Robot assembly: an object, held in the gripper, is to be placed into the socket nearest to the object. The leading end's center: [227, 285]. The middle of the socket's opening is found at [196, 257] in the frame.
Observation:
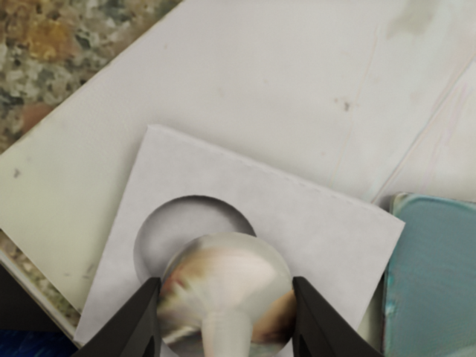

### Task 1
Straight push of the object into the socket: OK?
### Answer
No. Tilt the object's rear end 2 degrees left and 14 degrees toward the camera, pivoting on its leading end. Shift the object 10.0 mm left and 4.9 mm toward the camera. Then guide it straight in.

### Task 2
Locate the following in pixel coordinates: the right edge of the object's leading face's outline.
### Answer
[290, 292]

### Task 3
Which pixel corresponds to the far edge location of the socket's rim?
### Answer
[189, 316]

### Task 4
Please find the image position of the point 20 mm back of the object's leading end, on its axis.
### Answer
[226, 339]

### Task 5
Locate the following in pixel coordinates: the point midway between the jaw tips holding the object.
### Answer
[227, 293]

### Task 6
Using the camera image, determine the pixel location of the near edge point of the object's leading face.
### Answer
[236, 230]

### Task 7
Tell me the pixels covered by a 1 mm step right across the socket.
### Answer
3.3

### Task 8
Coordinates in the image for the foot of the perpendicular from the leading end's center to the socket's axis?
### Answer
[194, 265]

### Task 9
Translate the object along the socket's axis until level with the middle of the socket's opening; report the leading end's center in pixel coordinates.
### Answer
[227, 276]

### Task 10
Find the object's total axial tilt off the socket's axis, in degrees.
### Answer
15 degrees
